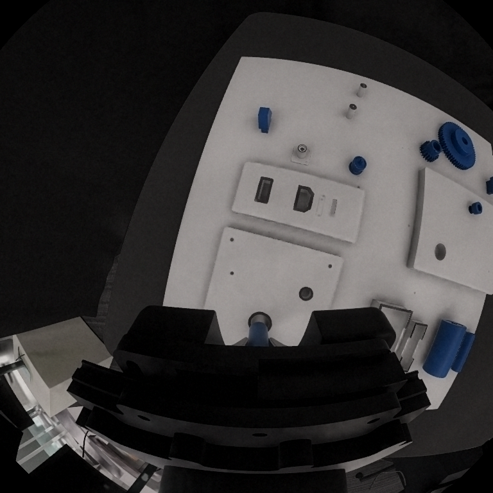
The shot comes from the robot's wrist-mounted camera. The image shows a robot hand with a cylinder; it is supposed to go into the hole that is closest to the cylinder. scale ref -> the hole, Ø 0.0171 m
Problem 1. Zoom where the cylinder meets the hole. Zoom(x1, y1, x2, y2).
zoom(210, 280, 310, 380)
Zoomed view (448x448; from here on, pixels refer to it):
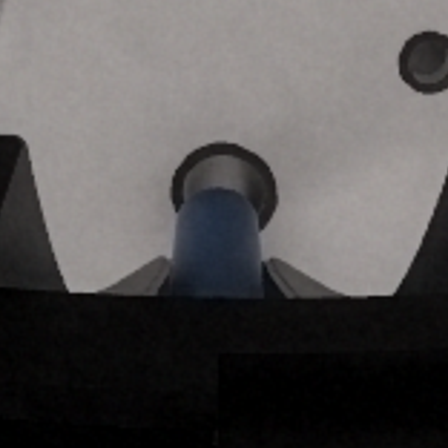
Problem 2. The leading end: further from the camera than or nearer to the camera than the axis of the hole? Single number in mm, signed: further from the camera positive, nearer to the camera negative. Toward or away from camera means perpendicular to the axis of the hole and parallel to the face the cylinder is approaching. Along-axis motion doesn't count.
3.4
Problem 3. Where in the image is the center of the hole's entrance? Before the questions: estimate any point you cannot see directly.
(224, 194)
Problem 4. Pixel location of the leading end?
(216, 224)
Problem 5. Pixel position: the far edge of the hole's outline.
(211, 231)
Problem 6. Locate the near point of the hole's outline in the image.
(237, 156)
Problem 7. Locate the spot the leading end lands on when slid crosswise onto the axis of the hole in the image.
(219, 208)
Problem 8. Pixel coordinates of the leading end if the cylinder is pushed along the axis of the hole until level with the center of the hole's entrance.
(222, 210)
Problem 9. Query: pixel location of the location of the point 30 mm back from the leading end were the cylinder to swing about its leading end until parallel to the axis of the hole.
(195, 285)
